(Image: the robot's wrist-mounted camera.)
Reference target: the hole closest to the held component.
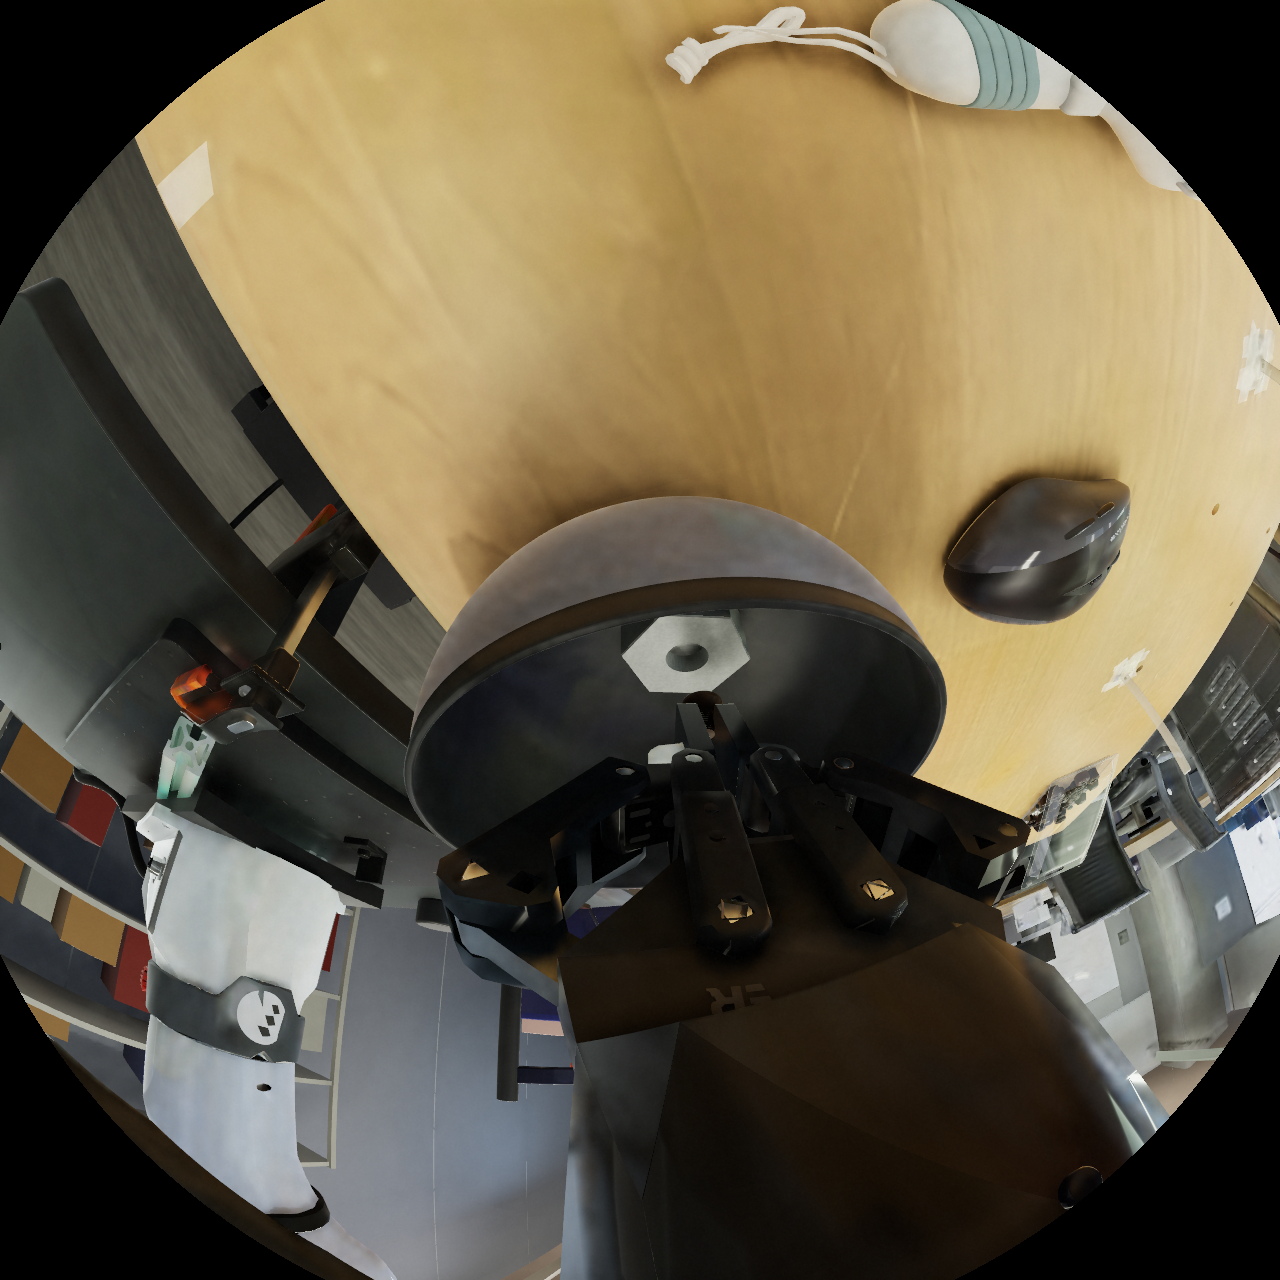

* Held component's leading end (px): [701, 703]
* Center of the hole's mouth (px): [687, 658]
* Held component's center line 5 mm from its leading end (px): [702, 714]
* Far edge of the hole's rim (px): [688, 671]
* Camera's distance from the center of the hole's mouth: 18.2 cm
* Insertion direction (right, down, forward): [-0.02, -0.72, 0.69]
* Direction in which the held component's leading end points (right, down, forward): [-0.02, -0.67, 0.74]
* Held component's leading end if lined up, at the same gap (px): [690, 691]
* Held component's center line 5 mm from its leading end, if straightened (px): [702, 715]
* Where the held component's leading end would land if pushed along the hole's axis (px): [697, 671]
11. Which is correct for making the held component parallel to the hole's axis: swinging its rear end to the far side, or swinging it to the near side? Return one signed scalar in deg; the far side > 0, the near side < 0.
4
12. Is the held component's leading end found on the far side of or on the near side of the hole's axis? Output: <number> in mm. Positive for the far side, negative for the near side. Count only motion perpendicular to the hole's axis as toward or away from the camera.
8.4
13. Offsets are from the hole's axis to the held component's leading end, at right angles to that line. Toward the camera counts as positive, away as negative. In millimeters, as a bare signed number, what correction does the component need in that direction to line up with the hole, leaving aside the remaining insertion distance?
8.4
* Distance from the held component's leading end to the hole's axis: 9.0 mm
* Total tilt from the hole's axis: 4 degrees
